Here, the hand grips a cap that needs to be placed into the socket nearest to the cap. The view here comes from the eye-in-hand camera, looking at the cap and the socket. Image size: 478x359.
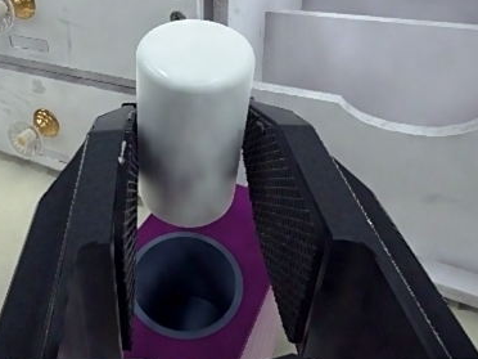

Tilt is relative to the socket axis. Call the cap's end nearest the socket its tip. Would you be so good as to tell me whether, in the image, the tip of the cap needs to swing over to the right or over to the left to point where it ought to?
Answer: It needs to swing 4° over to the right.

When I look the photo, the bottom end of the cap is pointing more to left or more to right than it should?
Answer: left

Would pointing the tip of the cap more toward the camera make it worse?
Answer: No

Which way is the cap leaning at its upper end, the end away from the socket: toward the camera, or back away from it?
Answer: Toward the camera

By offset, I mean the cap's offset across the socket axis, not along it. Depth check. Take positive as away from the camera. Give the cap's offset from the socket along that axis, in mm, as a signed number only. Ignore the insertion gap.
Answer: +11.9

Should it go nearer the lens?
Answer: Yes

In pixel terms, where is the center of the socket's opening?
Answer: (183, 278)

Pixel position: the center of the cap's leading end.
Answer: (186, 184)

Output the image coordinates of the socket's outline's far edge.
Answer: (182, 236)

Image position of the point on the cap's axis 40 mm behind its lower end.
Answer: (194, 56)

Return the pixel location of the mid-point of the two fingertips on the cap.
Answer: (185, 107)

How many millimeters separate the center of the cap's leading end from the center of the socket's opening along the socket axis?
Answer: 19.0 mm

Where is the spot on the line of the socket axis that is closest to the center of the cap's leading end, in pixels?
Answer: (180, 221)

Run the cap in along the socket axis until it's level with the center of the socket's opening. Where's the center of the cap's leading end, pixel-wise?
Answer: (188, 238)

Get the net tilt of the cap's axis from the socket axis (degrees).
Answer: 12 degrees
